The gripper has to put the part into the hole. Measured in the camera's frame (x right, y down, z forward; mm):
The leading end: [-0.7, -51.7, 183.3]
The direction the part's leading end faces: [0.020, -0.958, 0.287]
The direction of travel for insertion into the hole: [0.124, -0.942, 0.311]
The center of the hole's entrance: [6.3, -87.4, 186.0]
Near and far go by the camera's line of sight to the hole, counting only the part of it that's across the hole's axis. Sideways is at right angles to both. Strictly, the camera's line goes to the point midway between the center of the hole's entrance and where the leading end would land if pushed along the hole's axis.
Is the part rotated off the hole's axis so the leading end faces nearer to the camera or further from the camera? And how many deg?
1° nearer
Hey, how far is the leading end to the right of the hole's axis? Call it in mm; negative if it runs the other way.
-1.9
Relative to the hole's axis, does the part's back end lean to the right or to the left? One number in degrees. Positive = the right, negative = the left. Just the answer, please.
6
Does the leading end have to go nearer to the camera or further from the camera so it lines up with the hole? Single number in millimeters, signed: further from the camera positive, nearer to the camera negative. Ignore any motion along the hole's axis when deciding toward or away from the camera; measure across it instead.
-8.9
